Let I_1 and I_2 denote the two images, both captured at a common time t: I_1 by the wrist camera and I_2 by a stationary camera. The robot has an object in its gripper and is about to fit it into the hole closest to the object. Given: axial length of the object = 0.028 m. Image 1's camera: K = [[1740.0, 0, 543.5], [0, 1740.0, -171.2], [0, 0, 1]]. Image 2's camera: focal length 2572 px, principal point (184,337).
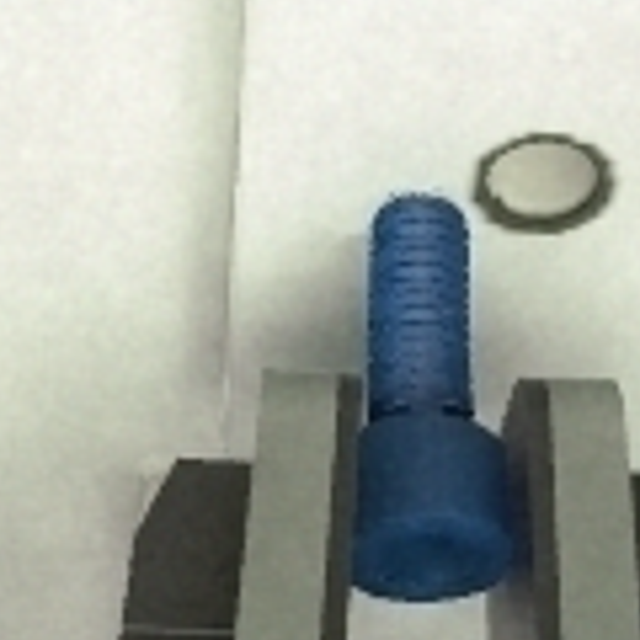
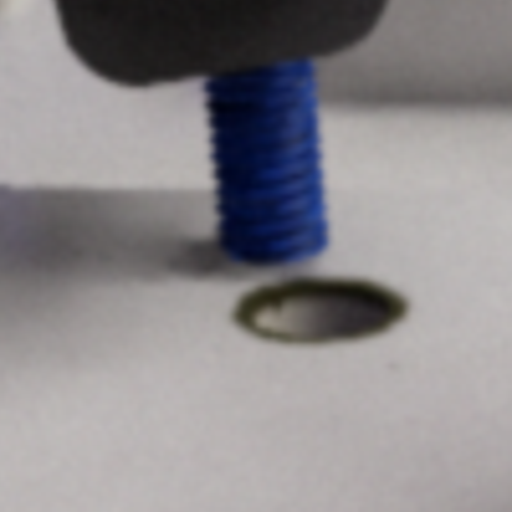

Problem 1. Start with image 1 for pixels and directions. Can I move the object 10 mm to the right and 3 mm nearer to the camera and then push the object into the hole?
No. Swing the object's back end 4° nearer to the camera, pivoting on its leading end. Then make that move, and guide it straight in.
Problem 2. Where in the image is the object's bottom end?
(420,224)
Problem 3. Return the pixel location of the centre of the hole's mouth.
(541,185)
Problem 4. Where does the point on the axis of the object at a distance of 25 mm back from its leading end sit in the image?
(425,522)
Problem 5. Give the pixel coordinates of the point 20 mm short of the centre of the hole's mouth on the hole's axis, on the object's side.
(558,403)
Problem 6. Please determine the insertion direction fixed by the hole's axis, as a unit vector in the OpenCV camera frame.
[-0.06, -0.61, 0.79]
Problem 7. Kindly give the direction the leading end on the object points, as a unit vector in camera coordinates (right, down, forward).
[-0.07, -0.65, 0.75]
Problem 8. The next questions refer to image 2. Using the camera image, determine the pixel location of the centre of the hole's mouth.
(319,309)
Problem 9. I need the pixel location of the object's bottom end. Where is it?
(274,247)
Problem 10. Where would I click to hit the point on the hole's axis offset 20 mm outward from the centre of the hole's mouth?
(311,31)
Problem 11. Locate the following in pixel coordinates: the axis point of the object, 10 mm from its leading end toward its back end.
(261,118)
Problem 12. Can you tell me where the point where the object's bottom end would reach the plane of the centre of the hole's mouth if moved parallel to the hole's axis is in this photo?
(274,257)
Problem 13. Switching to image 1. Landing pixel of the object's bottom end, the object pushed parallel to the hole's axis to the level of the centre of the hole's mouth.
(420,216)
